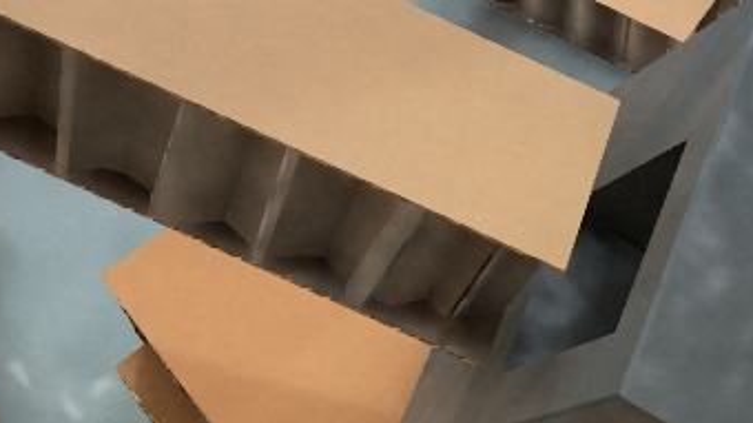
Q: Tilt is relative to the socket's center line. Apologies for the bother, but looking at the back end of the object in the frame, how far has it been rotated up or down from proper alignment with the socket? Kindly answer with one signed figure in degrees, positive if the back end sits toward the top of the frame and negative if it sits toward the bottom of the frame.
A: -7°
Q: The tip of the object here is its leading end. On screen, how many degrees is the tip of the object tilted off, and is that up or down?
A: 7°, up
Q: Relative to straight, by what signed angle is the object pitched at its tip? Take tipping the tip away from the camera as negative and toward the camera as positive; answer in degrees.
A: +10°
